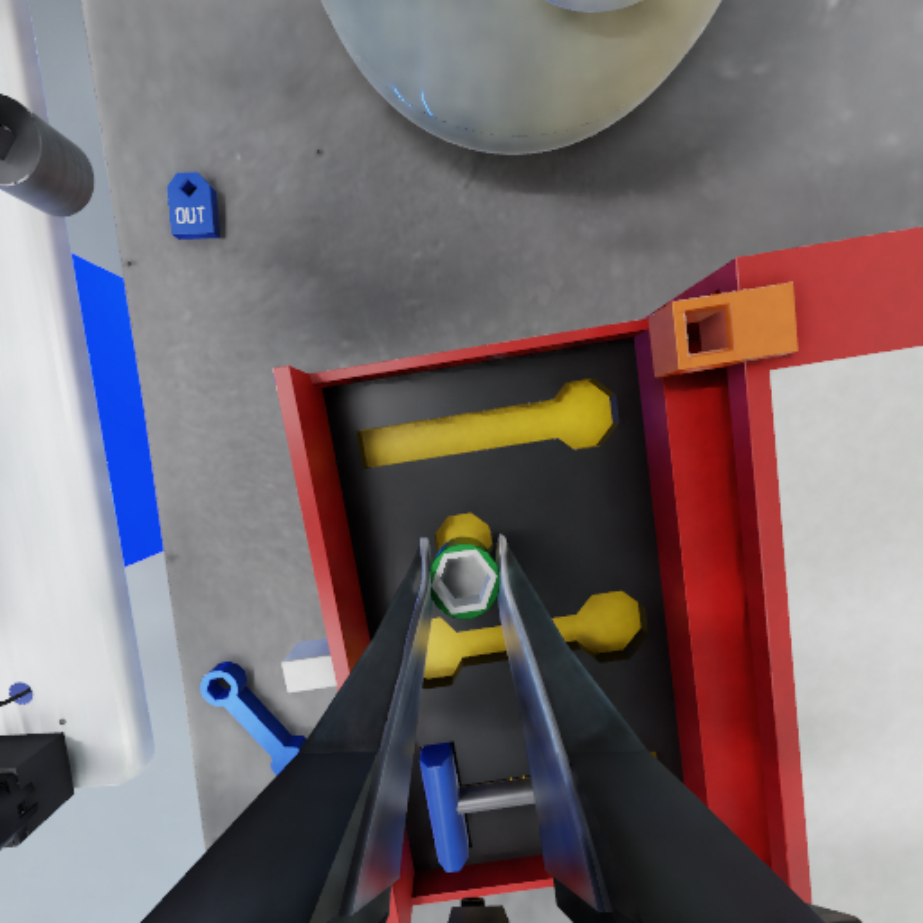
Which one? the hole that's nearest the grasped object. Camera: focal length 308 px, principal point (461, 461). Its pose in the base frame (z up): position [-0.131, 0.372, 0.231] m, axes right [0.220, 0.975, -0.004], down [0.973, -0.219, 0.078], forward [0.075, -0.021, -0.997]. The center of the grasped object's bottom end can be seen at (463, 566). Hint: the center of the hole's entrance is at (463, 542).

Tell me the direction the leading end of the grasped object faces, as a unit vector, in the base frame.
[0.22, -0.05, -0.98]

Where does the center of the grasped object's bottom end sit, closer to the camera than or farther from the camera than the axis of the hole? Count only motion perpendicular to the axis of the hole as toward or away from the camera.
farther

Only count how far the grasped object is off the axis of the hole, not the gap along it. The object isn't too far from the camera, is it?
Yes, it is.

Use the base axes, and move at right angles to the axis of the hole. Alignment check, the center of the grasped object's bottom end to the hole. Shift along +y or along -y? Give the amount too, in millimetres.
+y, 0.8 mm

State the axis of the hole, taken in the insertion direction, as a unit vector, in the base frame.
[0.00, 0.00, -1.00]

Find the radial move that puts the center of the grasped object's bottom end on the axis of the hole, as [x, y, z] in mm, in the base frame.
[-3.6, 0.8, 0.0]

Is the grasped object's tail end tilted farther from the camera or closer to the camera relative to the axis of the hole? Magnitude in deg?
closer, 12.8°

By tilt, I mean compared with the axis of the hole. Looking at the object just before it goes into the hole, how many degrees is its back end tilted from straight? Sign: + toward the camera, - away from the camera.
+12.8°
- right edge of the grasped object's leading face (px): (492, 565)
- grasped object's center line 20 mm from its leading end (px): (464, 578)
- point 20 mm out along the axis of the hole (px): (463, 560)
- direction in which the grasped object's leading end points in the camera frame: [0.00, 0.14, 0.99]
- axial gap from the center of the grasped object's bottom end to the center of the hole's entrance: 16.2 mm
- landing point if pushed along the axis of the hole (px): (463, 550)
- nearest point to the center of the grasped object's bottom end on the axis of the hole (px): (463, 556)
